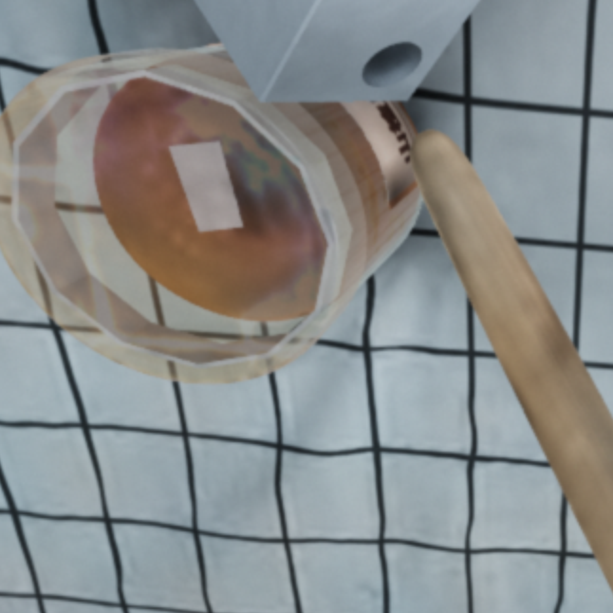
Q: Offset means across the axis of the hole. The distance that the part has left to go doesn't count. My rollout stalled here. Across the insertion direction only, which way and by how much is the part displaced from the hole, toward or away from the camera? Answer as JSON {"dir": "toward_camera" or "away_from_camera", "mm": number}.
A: {"dir": "away_from_camera", "mm": 1.5}
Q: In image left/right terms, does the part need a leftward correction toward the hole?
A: No
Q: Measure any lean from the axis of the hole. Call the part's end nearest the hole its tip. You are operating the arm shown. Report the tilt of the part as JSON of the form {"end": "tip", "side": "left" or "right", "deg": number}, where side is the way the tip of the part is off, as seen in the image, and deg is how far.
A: {"end": "tip", "side": "right", "deg": 6}
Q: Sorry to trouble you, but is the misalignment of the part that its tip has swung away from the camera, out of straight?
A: Yes
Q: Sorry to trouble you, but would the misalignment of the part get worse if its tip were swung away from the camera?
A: Yes
